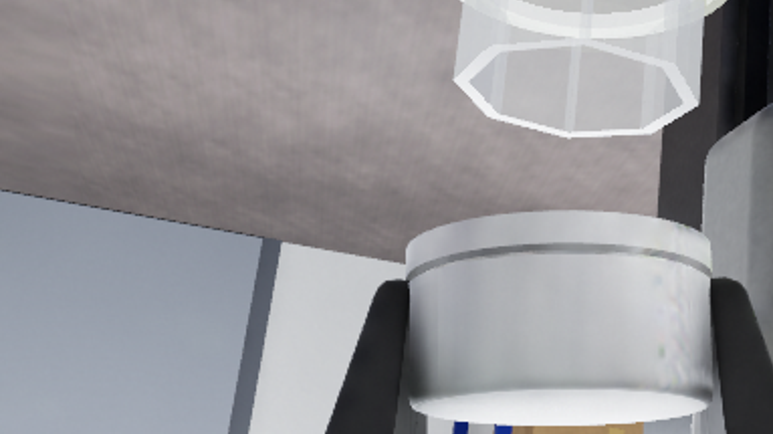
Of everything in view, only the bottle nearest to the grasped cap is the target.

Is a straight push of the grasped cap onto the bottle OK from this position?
Not yet. Swing the grasped cap's tail end 6 deg to the left and 2 deg toward the viewer, pivoting on its leading end. Shift the grasped cap 7.6 mm toward the viewer. Then slide it straight on.
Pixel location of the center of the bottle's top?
[574, 92]
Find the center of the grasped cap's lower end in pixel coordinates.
[557, 252]
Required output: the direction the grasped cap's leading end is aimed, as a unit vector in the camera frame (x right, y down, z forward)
[0.00, -0.95, 0.31]
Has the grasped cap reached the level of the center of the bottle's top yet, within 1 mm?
No
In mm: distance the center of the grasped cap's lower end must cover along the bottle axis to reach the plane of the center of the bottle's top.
14.7 mm
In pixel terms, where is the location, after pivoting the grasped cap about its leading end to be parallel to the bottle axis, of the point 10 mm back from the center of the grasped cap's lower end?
[548, 348]
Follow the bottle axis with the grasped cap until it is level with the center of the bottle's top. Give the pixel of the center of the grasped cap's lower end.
[569, 120]
